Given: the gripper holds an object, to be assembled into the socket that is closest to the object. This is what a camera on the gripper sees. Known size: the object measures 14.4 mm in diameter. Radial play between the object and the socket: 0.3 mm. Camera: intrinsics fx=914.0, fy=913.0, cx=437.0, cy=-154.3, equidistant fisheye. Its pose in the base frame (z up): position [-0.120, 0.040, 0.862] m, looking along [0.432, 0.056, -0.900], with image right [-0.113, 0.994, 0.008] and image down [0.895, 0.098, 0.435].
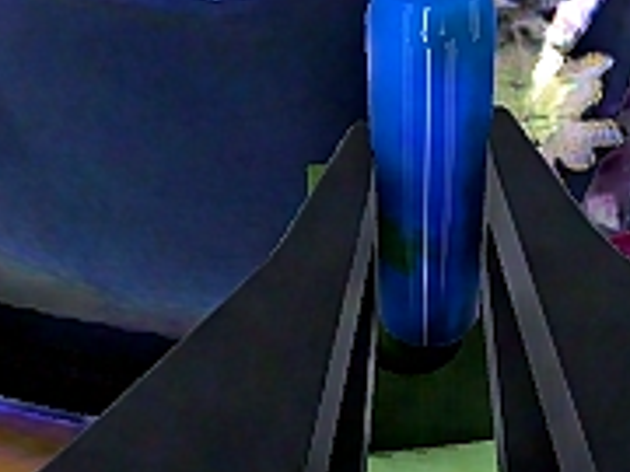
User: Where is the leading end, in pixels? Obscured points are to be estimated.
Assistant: [428, 314]
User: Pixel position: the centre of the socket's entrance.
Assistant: [410, 332]
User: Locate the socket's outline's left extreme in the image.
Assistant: [357, 332]
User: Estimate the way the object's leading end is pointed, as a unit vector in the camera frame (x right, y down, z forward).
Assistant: [-0.01, 0.93, 0.37]
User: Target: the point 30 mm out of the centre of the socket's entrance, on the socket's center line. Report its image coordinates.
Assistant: [405, 195]
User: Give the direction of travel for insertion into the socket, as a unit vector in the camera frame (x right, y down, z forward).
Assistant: [0.00, 0.90, 0.44]
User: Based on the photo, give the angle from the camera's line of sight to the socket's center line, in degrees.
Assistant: 34°
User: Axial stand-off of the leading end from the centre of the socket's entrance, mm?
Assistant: 1.7 mm
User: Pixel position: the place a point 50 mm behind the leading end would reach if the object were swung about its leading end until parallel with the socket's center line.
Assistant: [425, 44]
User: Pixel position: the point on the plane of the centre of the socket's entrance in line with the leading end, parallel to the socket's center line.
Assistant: [428, 320]
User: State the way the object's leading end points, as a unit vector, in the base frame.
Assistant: [0.99, 0.10, 0.07]
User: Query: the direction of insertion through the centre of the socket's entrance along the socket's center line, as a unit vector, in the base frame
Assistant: [0.99, 0.11, 0.00]
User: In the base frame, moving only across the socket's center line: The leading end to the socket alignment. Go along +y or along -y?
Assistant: -y
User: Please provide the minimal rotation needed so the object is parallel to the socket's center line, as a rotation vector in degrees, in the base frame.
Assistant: [0, 4, 1]
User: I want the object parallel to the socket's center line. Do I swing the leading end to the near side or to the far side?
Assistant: far side
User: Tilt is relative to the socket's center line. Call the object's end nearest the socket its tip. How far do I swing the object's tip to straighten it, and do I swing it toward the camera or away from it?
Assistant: 4°, away from the camera
